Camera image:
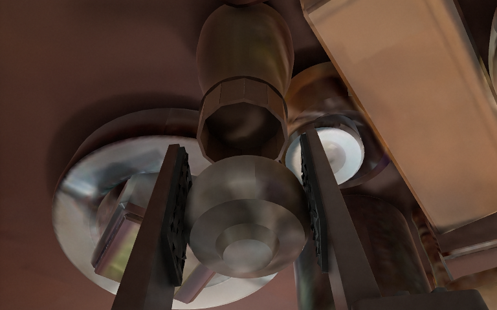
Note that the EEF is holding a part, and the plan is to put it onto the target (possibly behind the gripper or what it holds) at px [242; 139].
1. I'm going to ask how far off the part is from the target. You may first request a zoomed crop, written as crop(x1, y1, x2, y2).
crop(150, 30, 420, 300)
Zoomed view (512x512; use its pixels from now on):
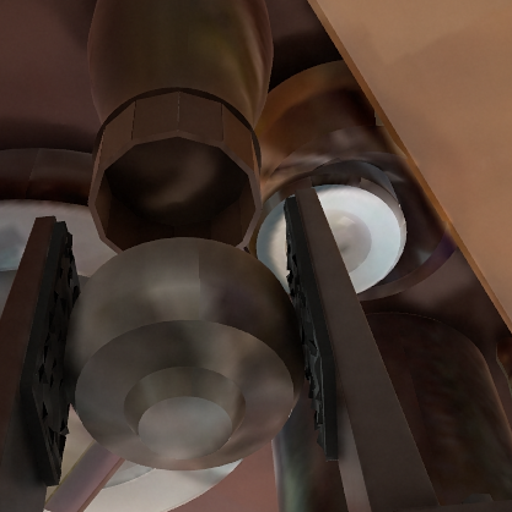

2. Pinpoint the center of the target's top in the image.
[175, 206]

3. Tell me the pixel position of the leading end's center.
[183, 322]

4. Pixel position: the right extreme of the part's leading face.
[292, 323]

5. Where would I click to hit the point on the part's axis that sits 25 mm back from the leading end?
[185, 423]

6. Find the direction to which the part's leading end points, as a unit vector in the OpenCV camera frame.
[-0.02, -0.60, 0.80]

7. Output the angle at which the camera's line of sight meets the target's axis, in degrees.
33.7°

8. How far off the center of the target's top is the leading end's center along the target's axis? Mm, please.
30.1 mm

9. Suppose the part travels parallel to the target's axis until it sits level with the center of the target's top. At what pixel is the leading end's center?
[184, 230]

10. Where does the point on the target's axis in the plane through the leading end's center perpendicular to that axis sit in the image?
[172, 297]

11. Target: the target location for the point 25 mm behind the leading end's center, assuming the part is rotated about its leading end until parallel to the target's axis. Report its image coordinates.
[181, 421]

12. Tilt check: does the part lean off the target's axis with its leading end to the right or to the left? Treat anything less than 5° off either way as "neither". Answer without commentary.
neither

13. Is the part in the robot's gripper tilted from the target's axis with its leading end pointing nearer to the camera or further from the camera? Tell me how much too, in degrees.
nearer, 1.3°

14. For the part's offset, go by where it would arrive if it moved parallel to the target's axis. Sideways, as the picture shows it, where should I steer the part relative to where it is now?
Further left

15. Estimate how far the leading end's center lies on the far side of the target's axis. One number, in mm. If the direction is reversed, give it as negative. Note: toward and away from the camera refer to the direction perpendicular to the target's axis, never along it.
6.2
